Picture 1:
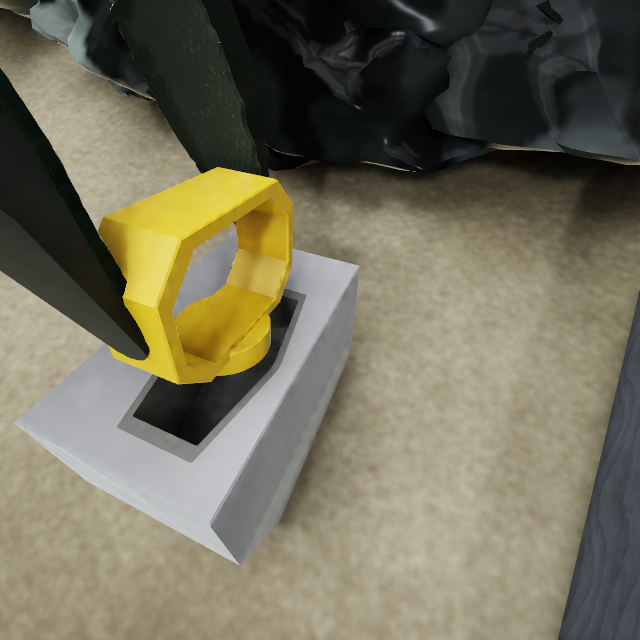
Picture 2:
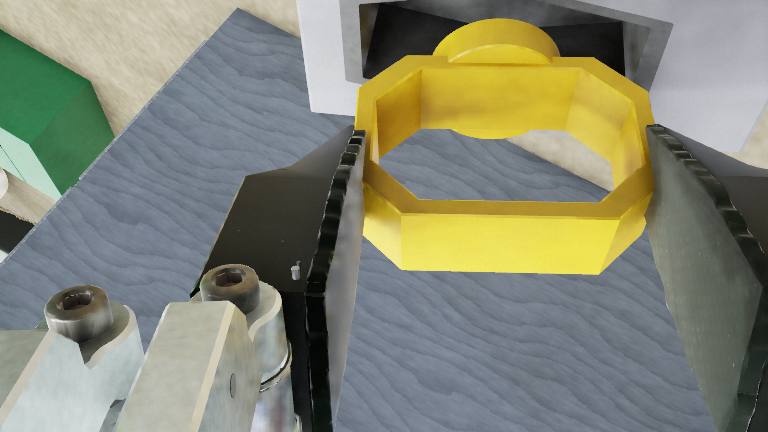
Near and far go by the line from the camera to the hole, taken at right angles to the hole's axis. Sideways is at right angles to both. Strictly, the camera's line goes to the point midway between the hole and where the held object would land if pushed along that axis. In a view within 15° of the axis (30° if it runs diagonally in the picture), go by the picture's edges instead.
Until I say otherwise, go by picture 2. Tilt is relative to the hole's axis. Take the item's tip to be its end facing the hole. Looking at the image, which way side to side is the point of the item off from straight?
Left
